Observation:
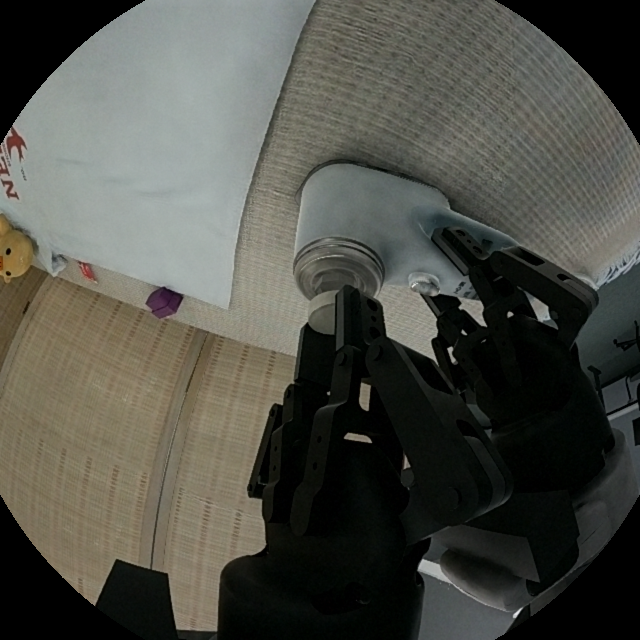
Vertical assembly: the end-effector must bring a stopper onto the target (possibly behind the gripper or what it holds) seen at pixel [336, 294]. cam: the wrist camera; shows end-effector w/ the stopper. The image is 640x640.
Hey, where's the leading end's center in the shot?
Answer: (334,308)

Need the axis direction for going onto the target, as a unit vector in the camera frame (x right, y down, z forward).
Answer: [0.14, -0.84, 0.53]

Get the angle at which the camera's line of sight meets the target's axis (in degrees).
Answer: 52°

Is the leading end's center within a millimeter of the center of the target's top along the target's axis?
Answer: No

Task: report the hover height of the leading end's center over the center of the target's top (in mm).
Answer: 7.6 mm

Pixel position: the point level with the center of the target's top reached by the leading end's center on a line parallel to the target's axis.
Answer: (335,297)

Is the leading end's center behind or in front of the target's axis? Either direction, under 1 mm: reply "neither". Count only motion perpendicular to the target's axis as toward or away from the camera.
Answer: Behind

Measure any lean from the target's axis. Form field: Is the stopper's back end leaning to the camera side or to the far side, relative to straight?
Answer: The back end leans 3° to the camera side.

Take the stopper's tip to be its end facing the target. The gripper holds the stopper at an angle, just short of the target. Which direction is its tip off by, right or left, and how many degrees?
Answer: Left, 11 degrees

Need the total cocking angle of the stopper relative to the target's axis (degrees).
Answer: 12°
